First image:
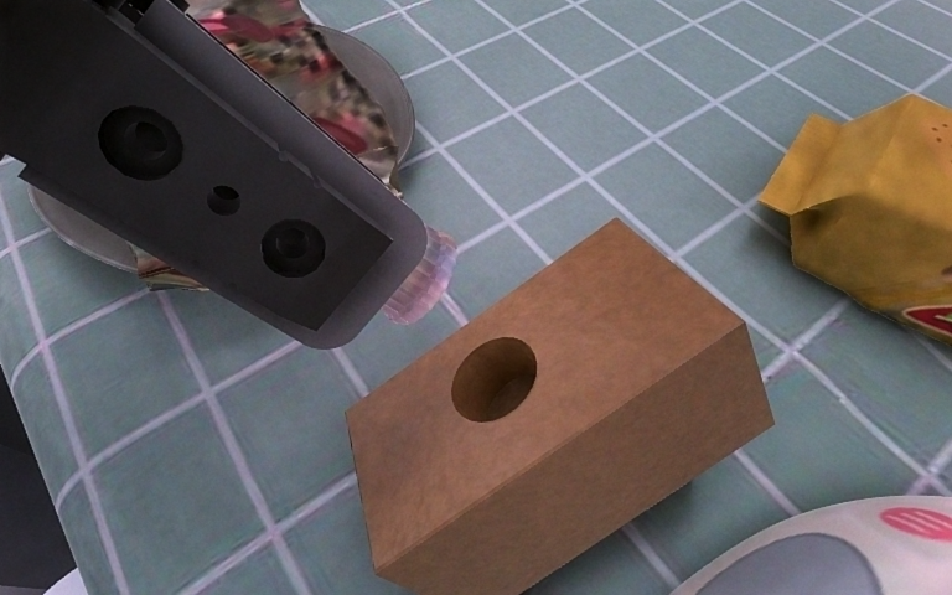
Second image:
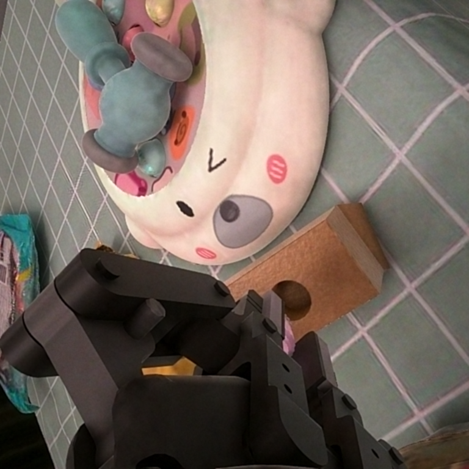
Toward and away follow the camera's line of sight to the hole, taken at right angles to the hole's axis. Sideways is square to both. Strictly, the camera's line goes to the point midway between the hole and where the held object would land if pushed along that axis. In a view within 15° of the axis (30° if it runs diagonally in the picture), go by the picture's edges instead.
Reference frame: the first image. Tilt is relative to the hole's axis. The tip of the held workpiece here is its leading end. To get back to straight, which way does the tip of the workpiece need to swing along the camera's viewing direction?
Away from the camera
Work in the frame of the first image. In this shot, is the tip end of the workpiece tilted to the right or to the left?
It's tilted to the right.
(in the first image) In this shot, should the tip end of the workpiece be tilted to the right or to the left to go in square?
It should be tilted to the left.
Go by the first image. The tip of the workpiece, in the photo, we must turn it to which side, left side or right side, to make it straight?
left
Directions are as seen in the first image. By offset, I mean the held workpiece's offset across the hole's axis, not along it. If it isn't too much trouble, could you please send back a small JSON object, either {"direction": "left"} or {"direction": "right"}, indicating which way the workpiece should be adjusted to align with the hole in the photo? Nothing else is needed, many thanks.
{"direction": "left"}
